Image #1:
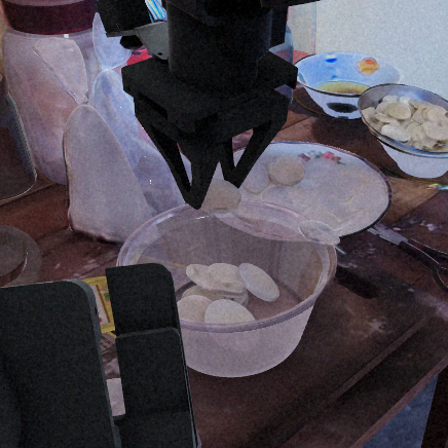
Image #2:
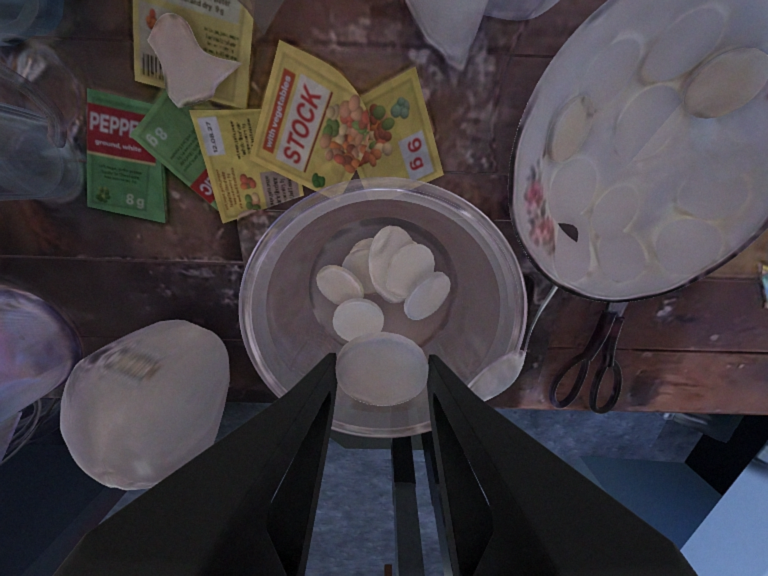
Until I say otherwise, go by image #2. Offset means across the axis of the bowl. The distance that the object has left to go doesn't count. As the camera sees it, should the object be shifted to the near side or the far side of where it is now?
the far side
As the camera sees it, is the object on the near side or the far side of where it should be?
the near side
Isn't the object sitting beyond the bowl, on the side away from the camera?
No
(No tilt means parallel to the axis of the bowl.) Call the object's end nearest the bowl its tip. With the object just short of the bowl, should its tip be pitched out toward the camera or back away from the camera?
Back away from the camera
